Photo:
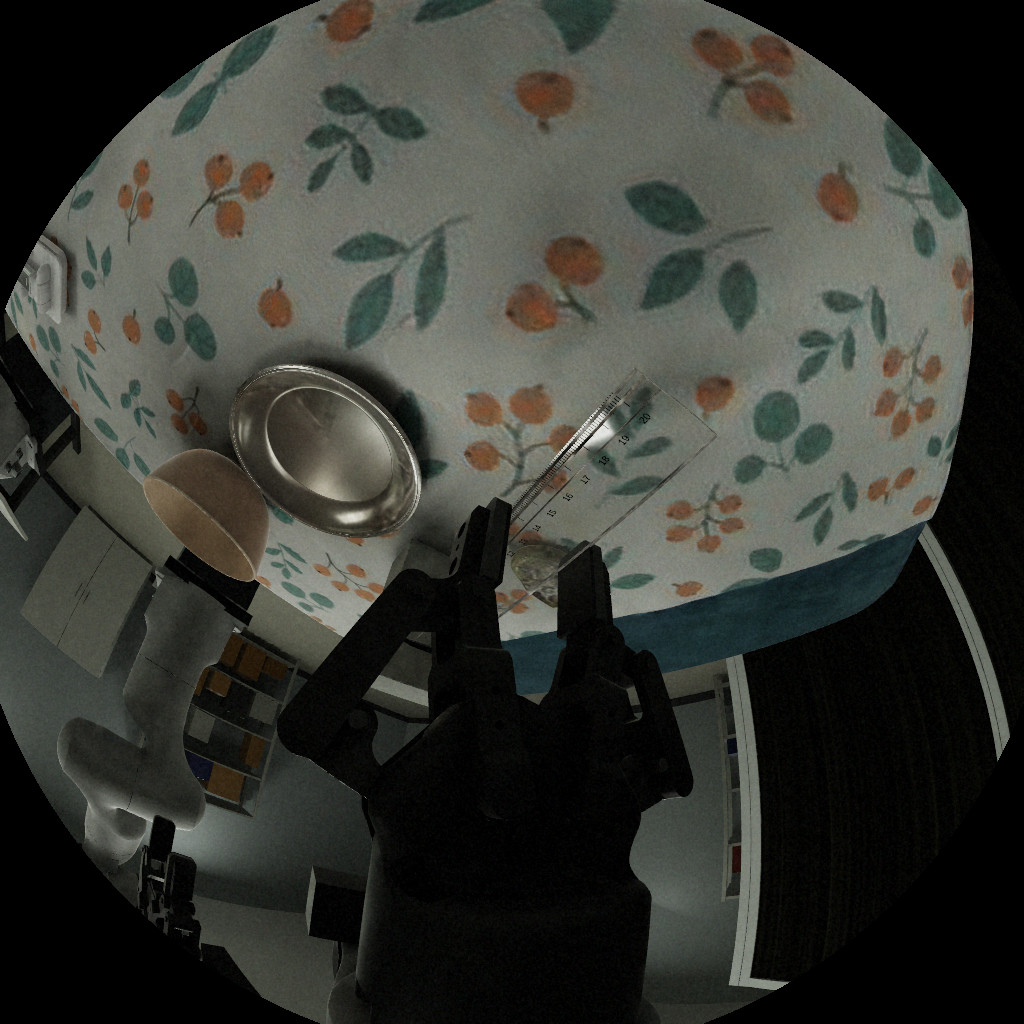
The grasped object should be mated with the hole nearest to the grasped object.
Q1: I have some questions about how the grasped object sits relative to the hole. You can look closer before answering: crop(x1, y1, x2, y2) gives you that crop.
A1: crop(350, 620, 450, 720)
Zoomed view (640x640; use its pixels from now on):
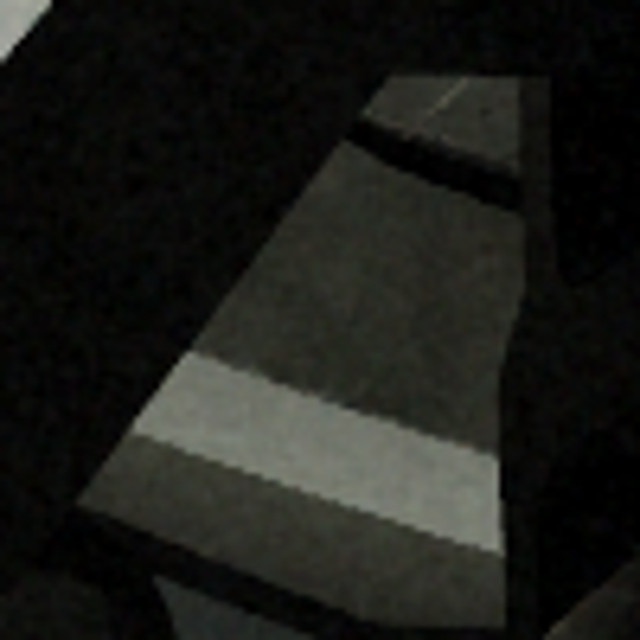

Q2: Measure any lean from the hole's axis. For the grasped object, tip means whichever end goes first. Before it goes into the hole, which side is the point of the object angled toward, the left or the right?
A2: It's angled toward the right.

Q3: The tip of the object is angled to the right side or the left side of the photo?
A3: It is angled to the right side.
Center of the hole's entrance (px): [472, 173]
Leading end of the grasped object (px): [485, 162]
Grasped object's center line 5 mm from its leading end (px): [501, 148]
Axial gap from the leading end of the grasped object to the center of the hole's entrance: 0.42 cm
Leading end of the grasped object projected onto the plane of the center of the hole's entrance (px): [470, 171]
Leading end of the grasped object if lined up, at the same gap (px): [488, 164]
